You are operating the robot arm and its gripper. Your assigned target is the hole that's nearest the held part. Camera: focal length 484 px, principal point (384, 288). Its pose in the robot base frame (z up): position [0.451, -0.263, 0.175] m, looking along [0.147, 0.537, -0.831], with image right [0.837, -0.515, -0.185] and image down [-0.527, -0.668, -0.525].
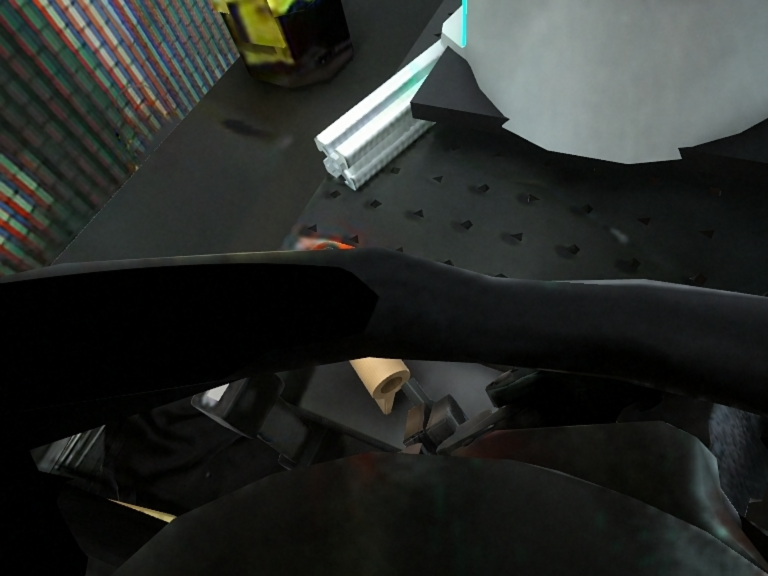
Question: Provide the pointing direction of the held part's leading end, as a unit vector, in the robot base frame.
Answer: [-0.05, 0.97, 0.22]
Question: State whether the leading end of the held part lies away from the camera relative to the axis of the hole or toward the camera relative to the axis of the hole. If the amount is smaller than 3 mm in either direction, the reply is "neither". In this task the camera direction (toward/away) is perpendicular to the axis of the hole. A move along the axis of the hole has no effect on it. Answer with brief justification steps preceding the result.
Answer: Leading end at (407, 382), hole at (391, 385)
Gap along the axis ≈ 5.9 mm
Pushed straight in, it lands at (398, 370)
Its miss has a component of 7.7 px toward the camera
Scale that way ≈ 1.03 px/mm
Offset = 7.7 / 1.03 = 7.5 mm
So: Toward
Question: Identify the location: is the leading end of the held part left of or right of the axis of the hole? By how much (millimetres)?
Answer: 5.5 mm right
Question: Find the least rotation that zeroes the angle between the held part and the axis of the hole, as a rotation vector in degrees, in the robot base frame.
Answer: [-13, 0, -3]
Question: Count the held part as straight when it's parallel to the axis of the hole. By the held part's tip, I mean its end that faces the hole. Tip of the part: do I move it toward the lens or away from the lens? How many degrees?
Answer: Away from the lens, 13°
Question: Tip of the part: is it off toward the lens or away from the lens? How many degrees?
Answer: Toward the lens, 13°
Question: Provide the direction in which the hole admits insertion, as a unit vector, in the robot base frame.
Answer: [0.00, 1.00, 0.00]
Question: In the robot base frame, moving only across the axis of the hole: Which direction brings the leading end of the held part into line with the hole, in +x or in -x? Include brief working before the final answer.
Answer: Move right ≈ -5.5 mm, along [1.00, 0.00, 0.07]
Move away from the camera ≈ 7.5 mm, along [0.07, 0.00, -1.00]
x: -5.5 × 1.0 + 7.5 × 0.07 = -5.0 mm
So: -x
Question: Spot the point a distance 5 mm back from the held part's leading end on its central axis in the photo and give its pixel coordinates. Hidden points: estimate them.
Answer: (415, 393)
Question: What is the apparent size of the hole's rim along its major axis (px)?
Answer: 26
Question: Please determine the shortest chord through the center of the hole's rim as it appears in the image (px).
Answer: 10
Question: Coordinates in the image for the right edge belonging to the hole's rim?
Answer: (402, 377)
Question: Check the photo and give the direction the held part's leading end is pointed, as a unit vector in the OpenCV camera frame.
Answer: [-0.59, -0.74, 0.33]
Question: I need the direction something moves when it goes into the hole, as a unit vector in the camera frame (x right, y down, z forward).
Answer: [-0.51, -0.67, 0.54]
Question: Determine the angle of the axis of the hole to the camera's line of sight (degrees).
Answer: 67
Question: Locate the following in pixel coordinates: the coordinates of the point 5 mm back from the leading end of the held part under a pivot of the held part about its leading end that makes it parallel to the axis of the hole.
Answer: (414, 392)
